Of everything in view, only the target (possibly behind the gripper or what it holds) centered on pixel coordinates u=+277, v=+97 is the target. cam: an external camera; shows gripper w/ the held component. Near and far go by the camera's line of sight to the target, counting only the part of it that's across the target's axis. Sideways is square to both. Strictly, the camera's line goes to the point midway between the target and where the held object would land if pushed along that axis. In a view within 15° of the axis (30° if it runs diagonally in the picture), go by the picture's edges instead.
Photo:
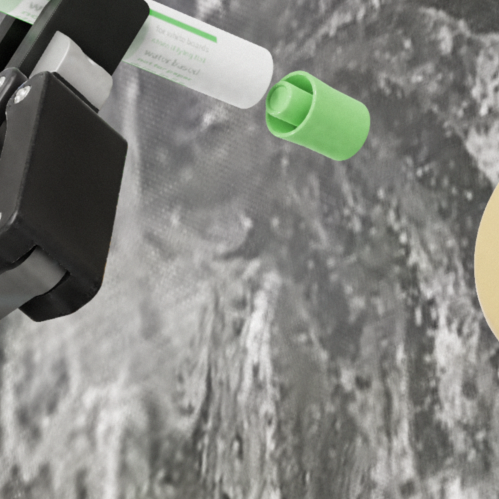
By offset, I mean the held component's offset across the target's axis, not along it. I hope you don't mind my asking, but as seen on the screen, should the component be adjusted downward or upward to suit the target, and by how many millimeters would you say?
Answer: Downward, 1.9 mm
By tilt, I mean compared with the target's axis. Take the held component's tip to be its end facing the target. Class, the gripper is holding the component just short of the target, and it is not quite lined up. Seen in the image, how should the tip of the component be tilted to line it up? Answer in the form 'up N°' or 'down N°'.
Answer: down 2°
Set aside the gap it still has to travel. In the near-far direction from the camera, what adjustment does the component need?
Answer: Move it nearer the camera.
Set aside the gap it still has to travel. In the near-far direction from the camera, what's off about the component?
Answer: It's too far from the camera.
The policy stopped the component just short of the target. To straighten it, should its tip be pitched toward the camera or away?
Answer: Its tip should be pitched away from the camera.
